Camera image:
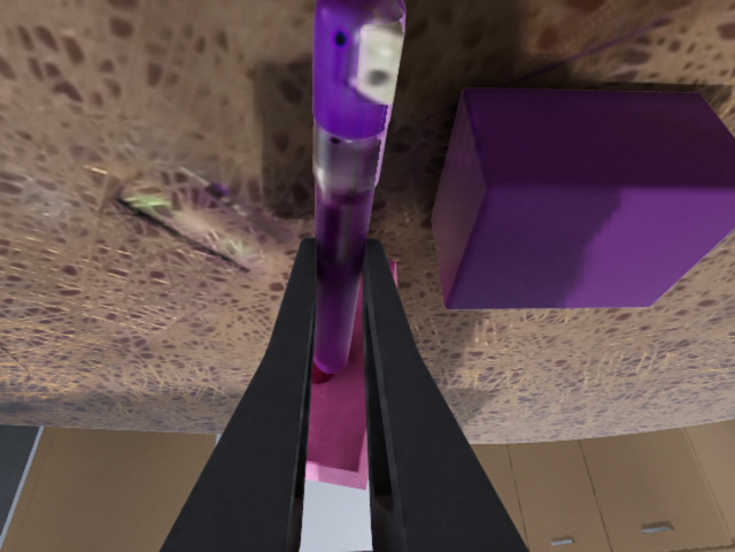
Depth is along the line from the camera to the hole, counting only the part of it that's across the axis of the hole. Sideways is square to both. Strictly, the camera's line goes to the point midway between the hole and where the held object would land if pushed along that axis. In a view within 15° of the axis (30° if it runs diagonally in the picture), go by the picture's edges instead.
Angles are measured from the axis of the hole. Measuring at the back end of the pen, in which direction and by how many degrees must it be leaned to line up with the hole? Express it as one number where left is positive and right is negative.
+9°
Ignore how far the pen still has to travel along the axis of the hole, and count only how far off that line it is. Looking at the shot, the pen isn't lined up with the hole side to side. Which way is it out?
Right
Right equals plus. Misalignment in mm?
5.1 mm
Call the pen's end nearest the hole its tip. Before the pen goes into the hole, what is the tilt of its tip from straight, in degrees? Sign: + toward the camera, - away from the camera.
-4°
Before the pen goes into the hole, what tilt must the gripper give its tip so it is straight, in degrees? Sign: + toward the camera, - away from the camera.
+4°
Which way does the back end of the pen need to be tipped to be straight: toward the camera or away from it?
The back end needs to be tipped away from the camera.
